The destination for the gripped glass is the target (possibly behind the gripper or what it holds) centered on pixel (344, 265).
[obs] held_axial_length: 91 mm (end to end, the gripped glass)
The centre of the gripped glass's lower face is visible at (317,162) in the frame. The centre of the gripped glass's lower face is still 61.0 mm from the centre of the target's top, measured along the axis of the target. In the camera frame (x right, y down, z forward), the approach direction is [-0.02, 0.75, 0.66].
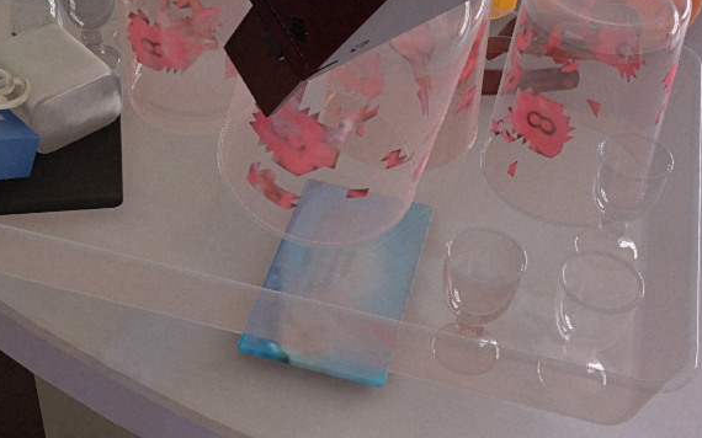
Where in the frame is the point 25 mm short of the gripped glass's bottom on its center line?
(333,116)

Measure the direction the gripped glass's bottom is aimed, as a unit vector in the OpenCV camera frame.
[-0.17, 0.59, 0.79]

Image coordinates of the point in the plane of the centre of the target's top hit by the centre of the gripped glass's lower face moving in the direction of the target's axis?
(309,284)

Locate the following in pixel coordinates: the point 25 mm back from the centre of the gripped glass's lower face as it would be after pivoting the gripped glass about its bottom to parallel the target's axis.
(321,104)

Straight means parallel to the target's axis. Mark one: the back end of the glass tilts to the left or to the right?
right

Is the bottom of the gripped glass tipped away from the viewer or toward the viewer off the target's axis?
Away

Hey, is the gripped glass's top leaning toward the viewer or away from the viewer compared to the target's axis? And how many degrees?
Toward, 11°

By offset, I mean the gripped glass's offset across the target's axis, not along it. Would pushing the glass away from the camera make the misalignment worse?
No

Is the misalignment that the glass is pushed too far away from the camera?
No

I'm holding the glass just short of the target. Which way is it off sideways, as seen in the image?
Left.

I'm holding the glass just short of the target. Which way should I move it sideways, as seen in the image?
Right.
